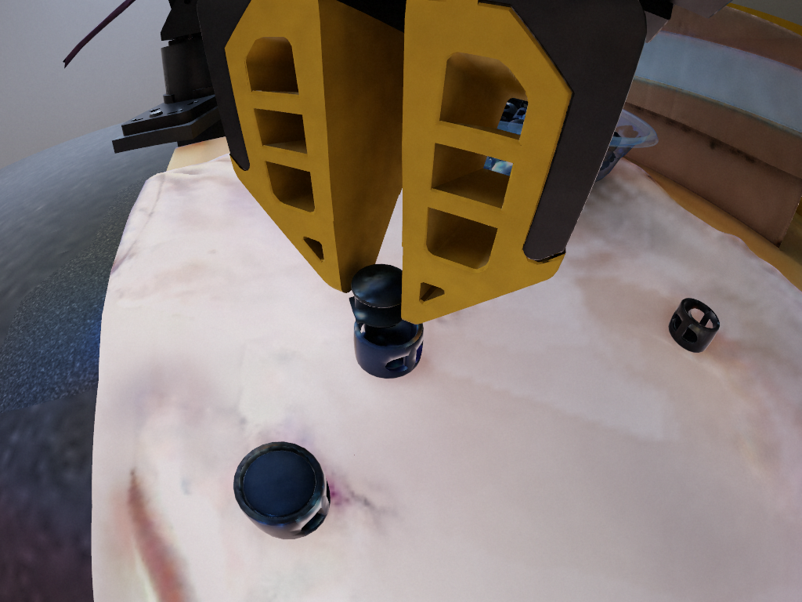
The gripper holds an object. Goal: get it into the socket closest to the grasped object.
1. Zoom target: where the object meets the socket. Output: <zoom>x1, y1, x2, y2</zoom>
<zoom>330, 260, 450, 380</zoom>
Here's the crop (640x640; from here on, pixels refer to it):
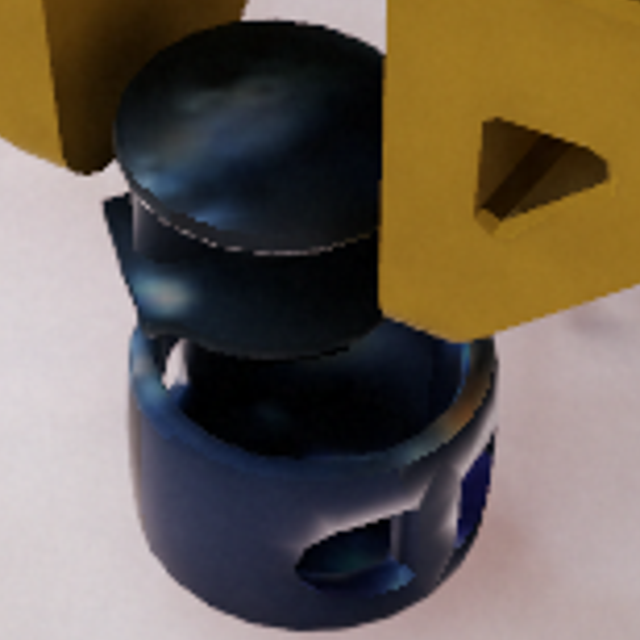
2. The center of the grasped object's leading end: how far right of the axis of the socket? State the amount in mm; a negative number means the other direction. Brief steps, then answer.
Leading end at [268, 248], socket at [313, 343]
Gap along the axis ≈ 3.2 mm
Pushed straight in, it lands at [268, 302]
Its miss has a component of 45.4 px left
Scale that way ≈ 22.84 px/mm
Offset = 45.4 / 22.84 = 2.0 mm
Answer: -2.0
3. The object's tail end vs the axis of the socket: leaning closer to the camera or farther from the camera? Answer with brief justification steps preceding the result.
If it were straight, the object would be seen about 49° from end-on
It's seen about 45° from end-on
Its tail end leans 49 - 45 = 4° closer to the camera, so its leading end points farther from the camera
Answer: closer
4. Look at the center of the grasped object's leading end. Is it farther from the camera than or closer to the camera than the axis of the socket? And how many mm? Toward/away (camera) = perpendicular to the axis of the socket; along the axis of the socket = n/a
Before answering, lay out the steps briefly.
Leading end at [268, 248], socket at [313, 343]
Gap along the axis ≈ 3.2 mm
Pushed straight in, it lands at [268, 302]
Its miss has a component of 40.8 px farther from the camera
Scale that way ≈ 15.7 px/mm
Offset = 40.8 / 15.7 = 2.6 mm
Answer: 2.6 mm farther
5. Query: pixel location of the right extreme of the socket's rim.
[467, 345]
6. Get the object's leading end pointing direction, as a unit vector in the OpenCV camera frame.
[-0.07, 0.72, 0.69]
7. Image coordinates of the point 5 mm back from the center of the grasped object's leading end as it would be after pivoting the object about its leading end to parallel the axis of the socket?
[268, 157]
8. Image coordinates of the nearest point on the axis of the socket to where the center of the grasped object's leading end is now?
[314, 289]
